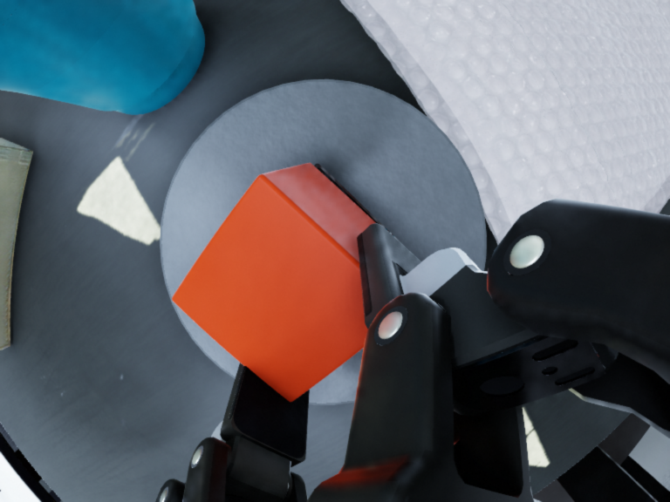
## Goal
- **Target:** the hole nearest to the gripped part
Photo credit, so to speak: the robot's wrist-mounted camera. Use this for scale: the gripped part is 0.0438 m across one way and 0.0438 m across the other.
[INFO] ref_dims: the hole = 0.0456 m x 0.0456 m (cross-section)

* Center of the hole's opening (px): [319, 249]
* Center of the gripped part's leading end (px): [316, 250]
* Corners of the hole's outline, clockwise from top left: [317, 162], [405, 247], [321, 332], [235, 250]
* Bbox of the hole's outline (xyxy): [235, 162, 405, 332]
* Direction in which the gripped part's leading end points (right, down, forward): [0.17, -0.31, 0.94]
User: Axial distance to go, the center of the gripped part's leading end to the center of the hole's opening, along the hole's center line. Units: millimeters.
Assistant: Hard to tell from nearly end-on: about 0 to 9 mm. A look from the side would help.
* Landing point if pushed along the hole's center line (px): [317, 248]
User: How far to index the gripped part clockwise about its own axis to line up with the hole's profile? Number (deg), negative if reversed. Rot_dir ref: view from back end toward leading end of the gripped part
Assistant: 0.9
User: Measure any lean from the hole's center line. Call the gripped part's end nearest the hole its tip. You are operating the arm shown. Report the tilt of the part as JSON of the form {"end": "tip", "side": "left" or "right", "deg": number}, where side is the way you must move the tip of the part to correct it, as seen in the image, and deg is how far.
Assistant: {"end": "tip", "side": "left", "deg": 9.2}
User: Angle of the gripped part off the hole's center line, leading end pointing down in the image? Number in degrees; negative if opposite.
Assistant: -12.1
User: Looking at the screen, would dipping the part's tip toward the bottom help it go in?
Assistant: Yes
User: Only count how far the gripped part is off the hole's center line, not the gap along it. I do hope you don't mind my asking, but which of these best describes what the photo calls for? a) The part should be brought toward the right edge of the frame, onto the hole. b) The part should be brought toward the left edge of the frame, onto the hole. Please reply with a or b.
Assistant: a
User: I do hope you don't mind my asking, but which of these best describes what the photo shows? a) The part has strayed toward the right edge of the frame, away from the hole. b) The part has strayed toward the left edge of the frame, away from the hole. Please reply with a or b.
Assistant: b
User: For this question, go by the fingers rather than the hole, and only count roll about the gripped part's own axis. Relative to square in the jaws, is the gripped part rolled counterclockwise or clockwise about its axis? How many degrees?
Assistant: Counterclockwise, 1.3 degrees
